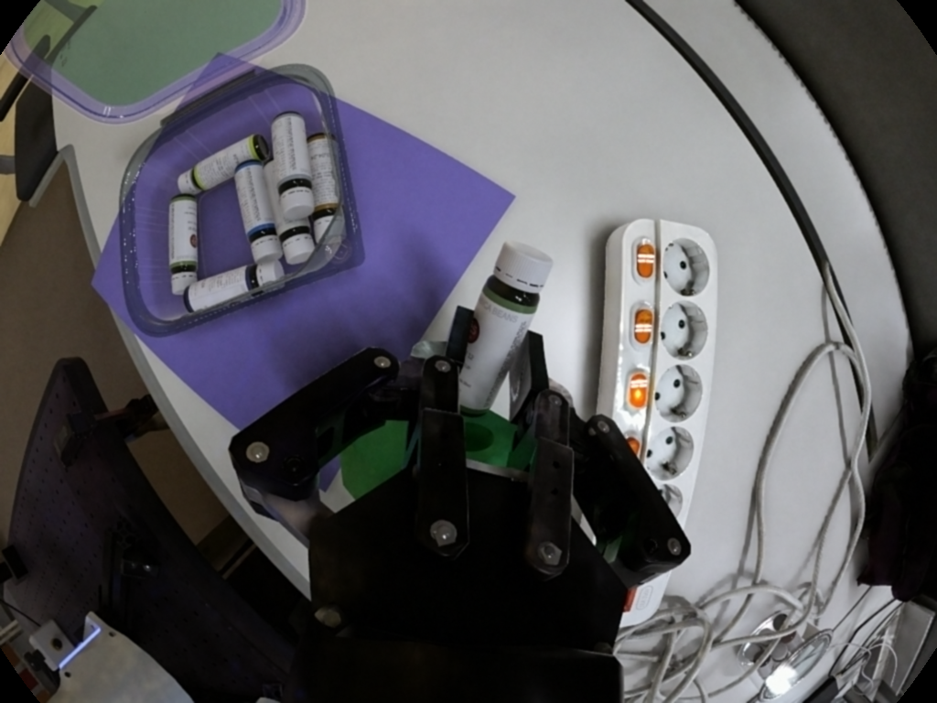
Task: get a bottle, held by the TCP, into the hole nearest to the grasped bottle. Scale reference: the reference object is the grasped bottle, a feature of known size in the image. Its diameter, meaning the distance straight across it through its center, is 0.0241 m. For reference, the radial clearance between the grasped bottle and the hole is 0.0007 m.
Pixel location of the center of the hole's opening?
(467, 436)
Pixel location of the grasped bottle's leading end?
(465, 403)
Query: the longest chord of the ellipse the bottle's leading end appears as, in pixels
47 px
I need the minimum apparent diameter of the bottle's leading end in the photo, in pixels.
27 px
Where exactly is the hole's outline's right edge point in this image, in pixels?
(494, 438)
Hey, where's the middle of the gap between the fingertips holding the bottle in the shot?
(492, 337)
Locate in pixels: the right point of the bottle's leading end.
(487, 410)
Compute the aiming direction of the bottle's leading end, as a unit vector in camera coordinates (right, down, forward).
[-0.32, 0.82, 0.48]
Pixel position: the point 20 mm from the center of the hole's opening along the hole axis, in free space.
(470, 398)
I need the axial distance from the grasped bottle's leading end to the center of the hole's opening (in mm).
11.6 mm
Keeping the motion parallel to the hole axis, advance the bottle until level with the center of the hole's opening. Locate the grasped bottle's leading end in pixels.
(463, 423)
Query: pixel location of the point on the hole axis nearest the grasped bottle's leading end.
(469, 414)
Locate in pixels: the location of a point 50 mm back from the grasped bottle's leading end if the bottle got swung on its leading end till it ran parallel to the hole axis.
(473, 301)
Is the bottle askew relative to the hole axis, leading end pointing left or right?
Left
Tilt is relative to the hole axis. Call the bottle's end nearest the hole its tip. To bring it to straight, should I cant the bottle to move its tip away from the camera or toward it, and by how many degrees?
Tip toward the camera, 9°
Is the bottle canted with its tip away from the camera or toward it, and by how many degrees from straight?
Tip away from the camera, 9°
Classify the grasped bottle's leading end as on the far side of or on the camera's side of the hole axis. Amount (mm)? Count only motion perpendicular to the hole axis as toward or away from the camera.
Far side, 10.8 mm
